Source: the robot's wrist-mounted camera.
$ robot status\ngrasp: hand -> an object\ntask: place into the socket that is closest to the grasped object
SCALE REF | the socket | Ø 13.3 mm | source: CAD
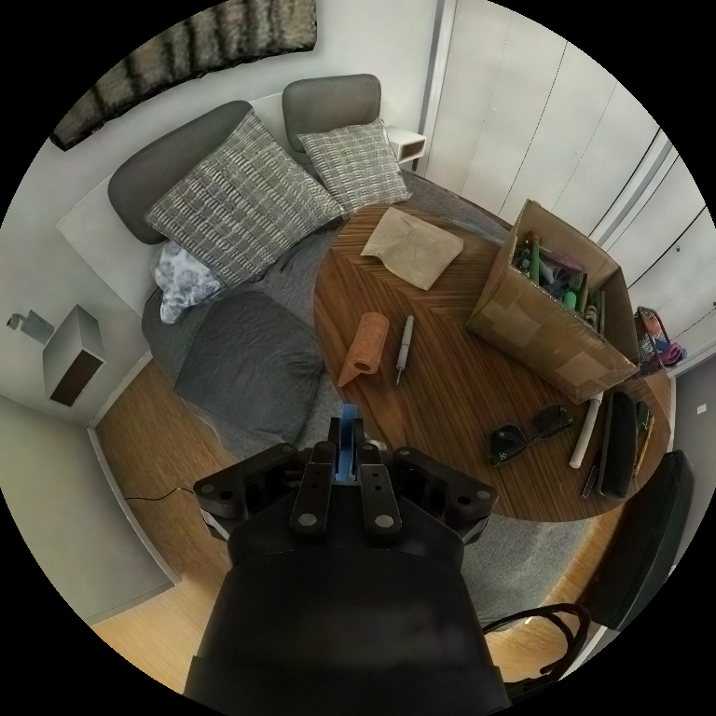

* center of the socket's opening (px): [362, 366]
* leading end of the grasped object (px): [350, 405]
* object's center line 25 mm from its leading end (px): [346, 439]
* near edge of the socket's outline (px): [363, 363]
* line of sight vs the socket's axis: 66 degrees
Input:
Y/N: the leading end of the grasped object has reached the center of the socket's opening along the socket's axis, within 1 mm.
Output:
no
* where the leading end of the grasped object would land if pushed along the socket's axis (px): [362, 366]
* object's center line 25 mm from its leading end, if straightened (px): [340, 438]
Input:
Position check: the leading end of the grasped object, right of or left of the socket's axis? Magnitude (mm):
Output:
0.1 mm left
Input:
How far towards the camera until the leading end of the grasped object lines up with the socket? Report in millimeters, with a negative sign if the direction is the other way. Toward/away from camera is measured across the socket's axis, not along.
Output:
0.0
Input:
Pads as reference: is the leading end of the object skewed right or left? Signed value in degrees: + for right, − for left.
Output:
+5
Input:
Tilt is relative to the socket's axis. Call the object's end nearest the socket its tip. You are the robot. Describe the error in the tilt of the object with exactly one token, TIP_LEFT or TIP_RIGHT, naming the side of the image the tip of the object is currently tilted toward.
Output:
TIP_LEFT
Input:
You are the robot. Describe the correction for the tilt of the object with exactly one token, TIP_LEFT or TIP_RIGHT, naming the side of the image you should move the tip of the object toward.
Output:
TIP_RIGHT
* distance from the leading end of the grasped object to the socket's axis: 0.1 mm
